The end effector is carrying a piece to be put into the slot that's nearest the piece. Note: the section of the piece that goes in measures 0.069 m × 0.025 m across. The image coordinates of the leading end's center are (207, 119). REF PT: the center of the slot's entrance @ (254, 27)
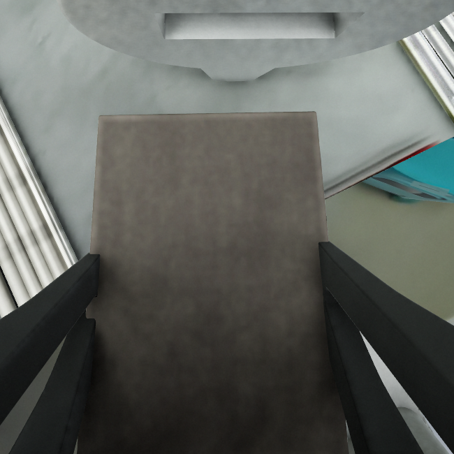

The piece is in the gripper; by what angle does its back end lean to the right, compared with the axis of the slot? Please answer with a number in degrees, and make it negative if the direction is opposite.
+1
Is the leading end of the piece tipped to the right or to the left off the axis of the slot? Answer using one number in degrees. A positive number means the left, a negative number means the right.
+1
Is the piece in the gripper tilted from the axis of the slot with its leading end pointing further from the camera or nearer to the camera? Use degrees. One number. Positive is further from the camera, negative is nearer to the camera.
+4
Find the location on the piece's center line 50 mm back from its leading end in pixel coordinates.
(210, 275)
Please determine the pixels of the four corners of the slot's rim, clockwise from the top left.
(154, 13), (365, 12), (335, 38), (164, 39)
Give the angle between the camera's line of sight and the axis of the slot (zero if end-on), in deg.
69°
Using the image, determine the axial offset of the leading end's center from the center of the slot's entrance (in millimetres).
33.8 mm
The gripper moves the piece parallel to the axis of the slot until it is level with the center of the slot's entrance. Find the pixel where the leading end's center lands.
(207, 27)
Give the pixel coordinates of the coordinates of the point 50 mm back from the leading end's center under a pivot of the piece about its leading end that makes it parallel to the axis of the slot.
(209, 271)
